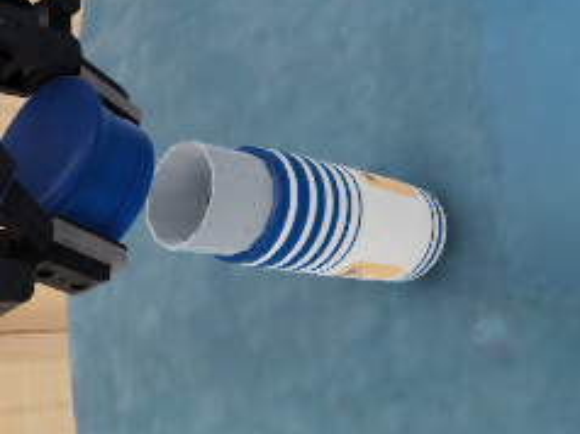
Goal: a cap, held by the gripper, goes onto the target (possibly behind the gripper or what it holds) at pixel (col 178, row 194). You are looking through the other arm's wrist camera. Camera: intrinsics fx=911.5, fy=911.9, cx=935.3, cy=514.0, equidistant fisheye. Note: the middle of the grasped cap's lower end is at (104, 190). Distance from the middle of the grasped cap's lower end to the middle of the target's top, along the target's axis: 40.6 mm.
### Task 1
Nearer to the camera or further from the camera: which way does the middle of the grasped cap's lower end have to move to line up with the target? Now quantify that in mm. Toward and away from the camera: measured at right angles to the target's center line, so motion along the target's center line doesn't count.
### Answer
3.4 mm further
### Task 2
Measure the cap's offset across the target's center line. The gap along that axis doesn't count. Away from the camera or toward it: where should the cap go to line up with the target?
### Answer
Away from it
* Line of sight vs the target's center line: 48°
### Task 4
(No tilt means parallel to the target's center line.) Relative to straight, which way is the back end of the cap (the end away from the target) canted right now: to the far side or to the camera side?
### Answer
Camera side
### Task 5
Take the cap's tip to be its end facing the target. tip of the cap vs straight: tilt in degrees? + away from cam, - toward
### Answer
+6°
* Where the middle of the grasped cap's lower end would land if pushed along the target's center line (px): (183, 201)
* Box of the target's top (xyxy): [146, 139, 214, 249]
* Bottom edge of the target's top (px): (168, 249)
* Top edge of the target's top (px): (191, 139)
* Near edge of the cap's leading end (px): (147, 198)
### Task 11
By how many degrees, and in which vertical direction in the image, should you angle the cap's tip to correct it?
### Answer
15° up
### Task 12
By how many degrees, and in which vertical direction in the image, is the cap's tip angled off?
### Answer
15° down
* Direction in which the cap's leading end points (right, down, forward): [-0.16, 0.06, 0.98]
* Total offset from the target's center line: 4.1 mm
